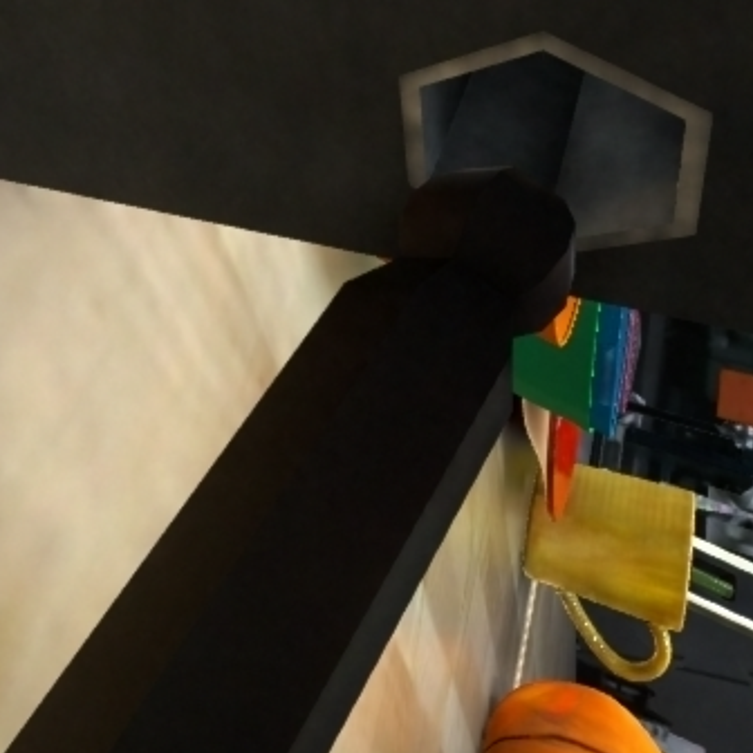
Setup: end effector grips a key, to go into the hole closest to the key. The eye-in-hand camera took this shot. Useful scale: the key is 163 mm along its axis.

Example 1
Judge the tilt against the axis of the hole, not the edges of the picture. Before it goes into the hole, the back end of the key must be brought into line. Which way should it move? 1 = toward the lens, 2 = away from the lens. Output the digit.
1

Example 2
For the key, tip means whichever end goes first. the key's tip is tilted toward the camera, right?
yes
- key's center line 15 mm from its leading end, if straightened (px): (452, 421)

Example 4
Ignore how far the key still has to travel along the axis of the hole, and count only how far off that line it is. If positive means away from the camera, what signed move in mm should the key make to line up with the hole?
-1.5 mm

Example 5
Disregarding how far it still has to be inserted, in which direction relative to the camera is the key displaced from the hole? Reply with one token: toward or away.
away

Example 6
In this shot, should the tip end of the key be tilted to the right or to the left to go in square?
It should be tilted to the left.

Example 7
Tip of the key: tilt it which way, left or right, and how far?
12.1° to the left
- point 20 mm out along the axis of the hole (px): (463, 449)
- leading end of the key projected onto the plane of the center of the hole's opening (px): (526, 167)
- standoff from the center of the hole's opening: 2.9 mm
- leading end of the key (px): (516, 201)
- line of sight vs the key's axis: 51.5°
